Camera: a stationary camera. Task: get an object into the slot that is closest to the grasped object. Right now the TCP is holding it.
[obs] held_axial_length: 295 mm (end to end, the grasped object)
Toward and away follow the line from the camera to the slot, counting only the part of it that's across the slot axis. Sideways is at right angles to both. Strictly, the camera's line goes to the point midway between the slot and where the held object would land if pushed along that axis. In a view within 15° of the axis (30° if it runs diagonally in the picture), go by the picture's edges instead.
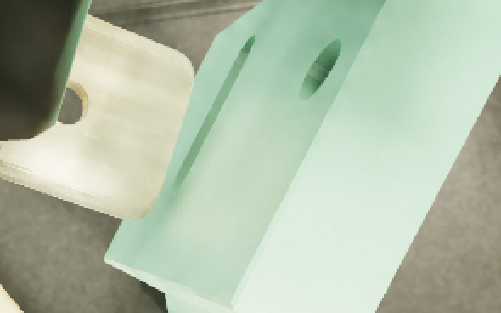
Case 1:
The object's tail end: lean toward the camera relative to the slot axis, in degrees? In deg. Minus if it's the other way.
7
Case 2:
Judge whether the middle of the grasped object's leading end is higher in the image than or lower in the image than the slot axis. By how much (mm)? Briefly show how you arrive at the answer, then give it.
Leading end at [171, 144], slot at [212, 115]
Gap along the axis ≈ 3.9 mm
Pushed straight in, it lands at [192, 156]
Its miss has a component of 45.7 px down in the image
Scale that way ≈ 6.53 px/mm
Offset = 45.7 / 6.53 = 7.0 mm
Answer: Lower, 7.0 mm
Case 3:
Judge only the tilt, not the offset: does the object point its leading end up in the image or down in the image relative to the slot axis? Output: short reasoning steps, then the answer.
Leading end at [171, 144]
10 mm back along its center line: [113, 122]
If it were straight, that would be at [116, 112]
The difference has a component of 9.8 px down in the image
At about 6.69 px/mm, that's 9.8 / 6.69 = 1.5 mm
Its tail end leans asin(1.5 / 10) = 9° that way, so its leading end points up in the image
Answer: Up
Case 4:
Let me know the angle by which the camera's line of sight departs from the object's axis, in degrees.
73 deg
